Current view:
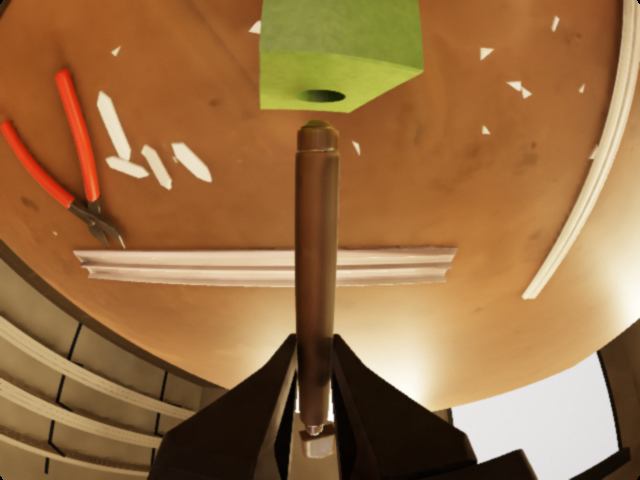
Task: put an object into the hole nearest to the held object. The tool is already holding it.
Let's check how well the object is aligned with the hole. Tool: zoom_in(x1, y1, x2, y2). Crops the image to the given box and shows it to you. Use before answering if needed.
zoom_in(190, 30, 410, 250)
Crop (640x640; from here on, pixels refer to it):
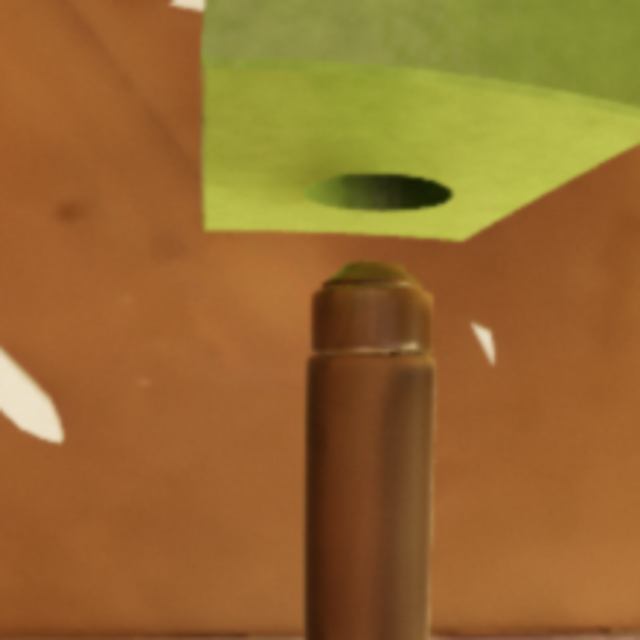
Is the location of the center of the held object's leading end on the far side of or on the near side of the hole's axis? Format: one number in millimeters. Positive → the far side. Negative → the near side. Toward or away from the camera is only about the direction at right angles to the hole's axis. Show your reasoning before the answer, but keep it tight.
Leading end at (372, 265), hole at (377, 194)
Gap along the axis ≈ 7.0 mm
Pushed straight in, it lands at (373, 204)
Its miss has a component of 10.6 px to the far side
Scale that way ≈ 2.3 px/mm
Offset = 10.6 / 2.3 = 4.6 mm
=> +4.6
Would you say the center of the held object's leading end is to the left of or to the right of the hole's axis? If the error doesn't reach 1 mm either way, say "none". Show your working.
Leading end at (372, 265), hole at (377, 194)
Gap along the axis ≈ 7.0 mm
Pushed straight in, it lands at (373, 204)
Its miss has a component of 3.9 px left
Scale that way ≈ 9.47 px/mm
Offset = 3.9 / 9.47 = 0.4 mm
=> none
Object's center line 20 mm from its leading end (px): (369, 445)
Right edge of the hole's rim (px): (453, 196)
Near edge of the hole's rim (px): (378, 173)
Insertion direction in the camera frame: [0.02, -0.97, -0.26]
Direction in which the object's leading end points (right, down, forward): [0.02, -0.96, -0.28]
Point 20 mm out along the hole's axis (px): (374, 381)
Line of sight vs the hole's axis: 75°
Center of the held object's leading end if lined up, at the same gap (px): (376, 257)
